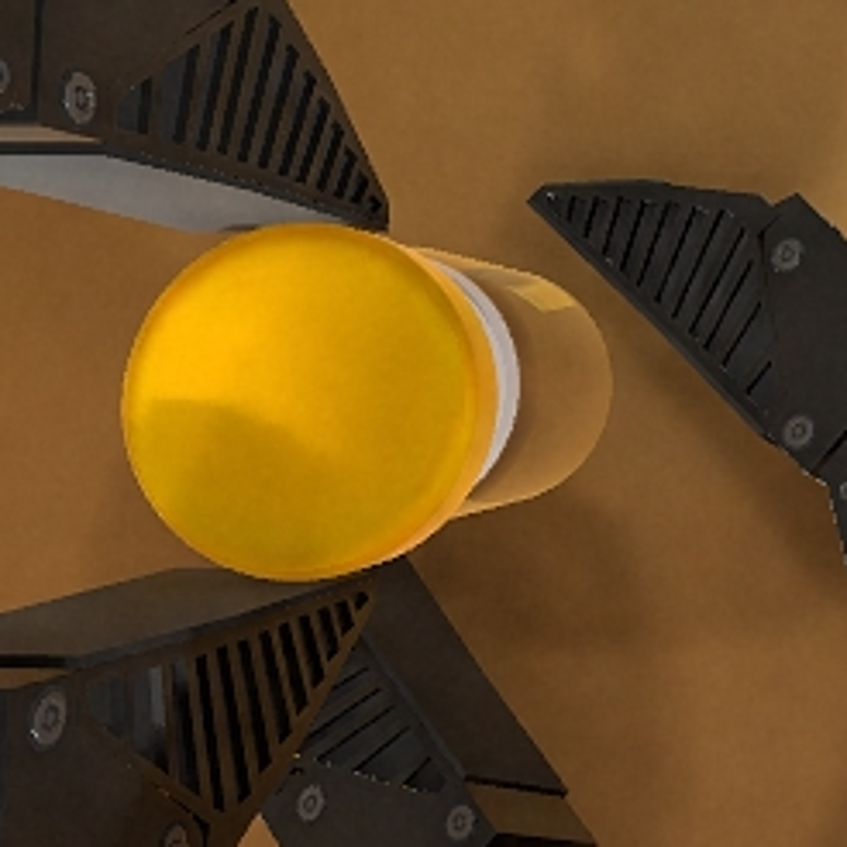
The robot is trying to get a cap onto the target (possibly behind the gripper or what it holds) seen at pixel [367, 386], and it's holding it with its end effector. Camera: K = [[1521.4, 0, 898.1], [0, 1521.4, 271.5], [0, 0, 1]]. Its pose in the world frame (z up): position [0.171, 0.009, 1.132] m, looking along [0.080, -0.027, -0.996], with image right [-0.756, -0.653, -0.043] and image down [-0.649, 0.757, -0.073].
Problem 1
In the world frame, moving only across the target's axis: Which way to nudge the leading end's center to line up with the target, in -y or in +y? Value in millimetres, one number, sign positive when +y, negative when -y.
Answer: -1
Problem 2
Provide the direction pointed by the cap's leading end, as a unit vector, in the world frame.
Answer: [0.02, 0.04, -1.00]
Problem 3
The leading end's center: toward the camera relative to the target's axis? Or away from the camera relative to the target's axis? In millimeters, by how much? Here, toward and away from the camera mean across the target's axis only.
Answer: 0 mm
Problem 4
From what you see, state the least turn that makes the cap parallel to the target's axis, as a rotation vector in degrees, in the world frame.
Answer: [-2, 1, 0]
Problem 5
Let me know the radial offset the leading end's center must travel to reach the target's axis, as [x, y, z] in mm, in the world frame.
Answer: [1.5, -1.1, 0.0]
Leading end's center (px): [331, 400]
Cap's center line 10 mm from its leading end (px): [301, 399]
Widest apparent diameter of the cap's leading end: 346 px
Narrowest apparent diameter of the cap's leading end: 331 px
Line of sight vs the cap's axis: 21°
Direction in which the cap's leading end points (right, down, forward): [0.01, 0.09, 1.00]
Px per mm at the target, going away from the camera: 7.0
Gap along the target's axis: 13 mm
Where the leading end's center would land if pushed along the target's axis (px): [370, 399]
